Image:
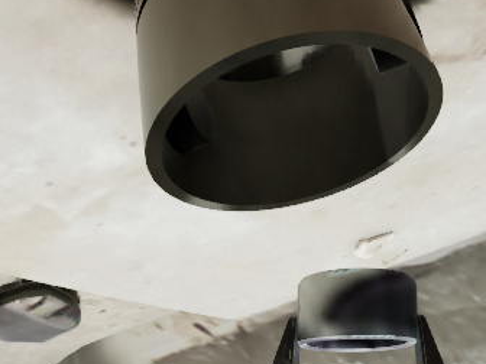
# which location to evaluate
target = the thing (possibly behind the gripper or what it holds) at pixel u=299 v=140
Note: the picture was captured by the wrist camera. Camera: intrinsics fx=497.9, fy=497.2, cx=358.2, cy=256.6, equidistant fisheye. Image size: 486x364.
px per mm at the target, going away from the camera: 2.6
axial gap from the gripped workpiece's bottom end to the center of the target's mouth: 23 mm
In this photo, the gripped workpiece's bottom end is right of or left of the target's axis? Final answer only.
right
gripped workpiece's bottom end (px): [357, 283]
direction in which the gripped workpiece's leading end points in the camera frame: [-0.02, -0.96, 0.29]
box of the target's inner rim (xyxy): [162, 44, 428, 205]
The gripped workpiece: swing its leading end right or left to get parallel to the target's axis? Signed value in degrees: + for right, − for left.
-15
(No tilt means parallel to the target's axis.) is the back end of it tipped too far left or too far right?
left
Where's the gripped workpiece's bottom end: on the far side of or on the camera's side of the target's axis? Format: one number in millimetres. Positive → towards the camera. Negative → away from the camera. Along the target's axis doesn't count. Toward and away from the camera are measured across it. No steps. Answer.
-35
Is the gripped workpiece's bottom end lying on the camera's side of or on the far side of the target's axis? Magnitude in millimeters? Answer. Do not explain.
35 mm to the far side
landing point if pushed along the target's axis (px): [332, 201]
